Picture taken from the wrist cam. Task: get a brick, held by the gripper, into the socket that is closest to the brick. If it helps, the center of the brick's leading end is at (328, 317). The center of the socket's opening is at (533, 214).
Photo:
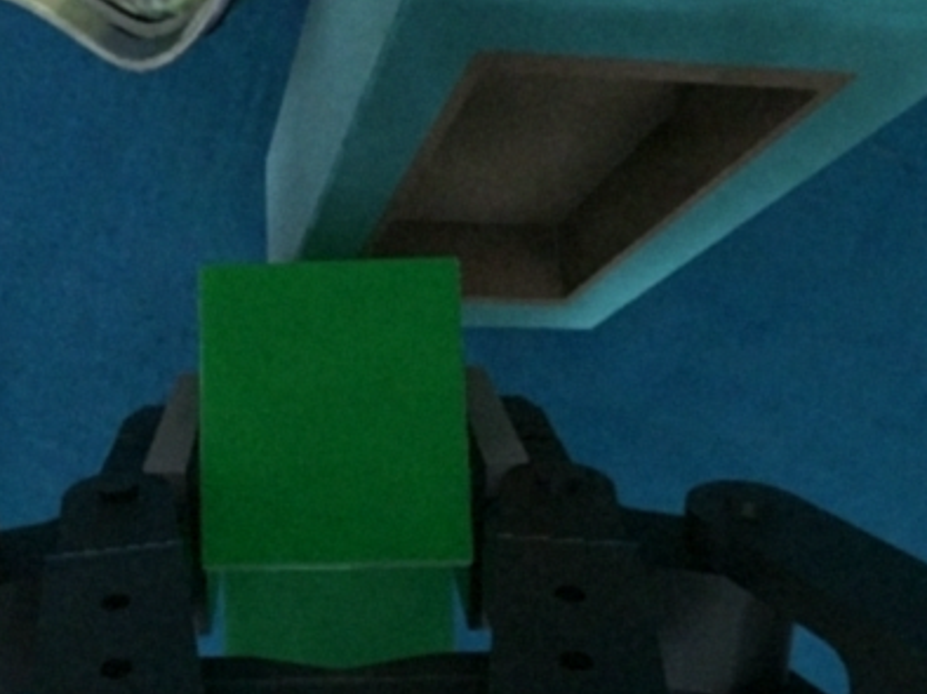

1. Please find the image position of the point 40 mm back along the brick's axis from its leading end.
(336, 595)

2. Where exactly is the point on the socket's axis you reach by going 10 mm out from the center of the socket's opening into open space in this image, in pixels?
(539, 289)

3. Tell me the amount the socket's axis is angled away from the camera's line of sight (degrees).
68°

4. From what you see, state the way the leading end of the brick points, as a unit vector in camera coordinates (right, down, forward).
[-0.02, -0.99, 0.16]

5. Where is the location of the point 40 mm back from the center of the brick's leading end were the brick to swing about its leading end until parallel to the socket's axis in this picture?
(336, 595)

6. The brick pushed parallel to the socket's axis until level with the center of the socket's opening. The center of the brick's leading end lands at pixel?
(327, 282)

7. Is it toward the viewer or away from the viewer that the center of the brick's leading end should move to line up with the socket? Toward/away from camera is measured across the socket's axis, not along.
Toward

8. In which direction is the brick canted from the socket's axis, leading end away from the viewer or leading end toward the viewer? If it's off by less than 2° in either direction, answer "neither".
Toward

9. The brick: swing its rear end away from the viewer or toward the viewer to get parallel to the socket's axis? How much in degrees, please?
Toward, 5°

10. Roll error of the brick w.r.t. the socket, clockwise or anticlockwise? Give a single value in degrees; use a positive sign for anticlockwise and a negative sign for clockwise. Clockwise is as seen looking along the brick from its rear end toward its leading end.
+10
